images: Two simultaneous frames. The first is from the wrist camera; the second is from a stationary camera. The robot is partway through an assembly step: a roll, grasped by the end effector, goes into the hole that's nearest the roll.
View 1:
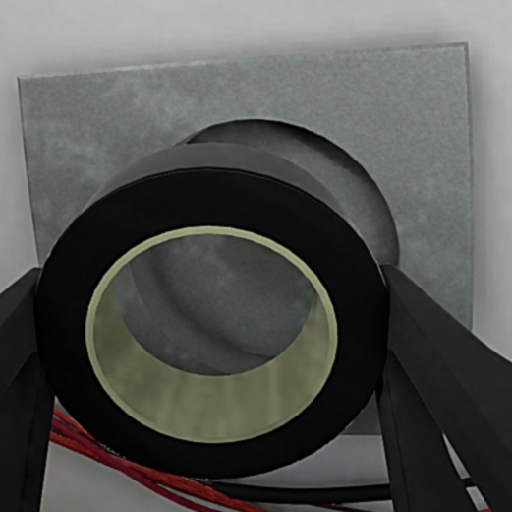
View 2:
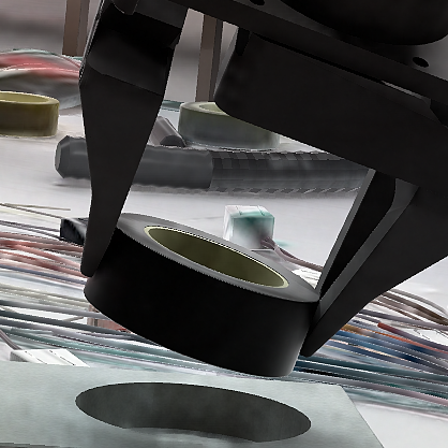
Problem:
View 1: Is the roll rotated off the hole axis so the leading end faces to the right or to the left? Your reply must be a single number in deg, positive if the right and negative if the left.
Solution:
-15
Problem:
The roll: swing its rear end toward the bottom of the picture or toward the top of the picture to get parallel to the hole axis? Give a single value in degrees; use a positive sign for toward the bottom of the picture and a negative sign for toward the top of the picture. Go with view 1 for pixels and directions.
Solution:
-1
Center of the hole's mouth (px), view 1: [257, 259]
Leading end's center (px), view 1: [213, 291]
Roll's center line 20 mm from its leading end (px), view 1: [211, 342]
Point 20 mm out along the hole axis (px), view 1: [233, 293]
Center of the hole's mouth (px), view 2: [193, 411]
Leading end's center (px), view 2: [187, 331]
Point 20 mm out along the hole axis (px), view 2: [200, 335]
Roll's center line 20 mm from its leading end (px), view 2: [215, 259]
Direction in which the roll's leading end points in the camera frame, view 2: [-0.35, 0.92, 0.17]
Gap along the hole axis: 20.7 mm
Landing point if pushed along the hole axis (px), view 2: [179, 409]
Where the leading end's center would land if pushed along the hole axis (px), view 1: [241, 257]
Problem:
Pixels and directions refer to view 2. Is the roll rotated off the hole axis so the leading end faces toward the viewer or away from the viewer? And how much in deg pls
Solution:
Away, 1°
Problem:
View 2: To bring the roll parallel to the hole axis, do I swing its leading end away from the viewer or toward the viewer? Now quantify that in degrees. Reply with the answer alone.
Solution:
Toward, 1°
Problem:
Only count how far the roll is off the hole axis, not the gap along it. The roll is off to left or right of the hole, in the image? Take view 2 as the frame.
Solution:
Left
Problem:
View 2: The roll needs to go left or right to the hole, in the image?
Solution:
Right
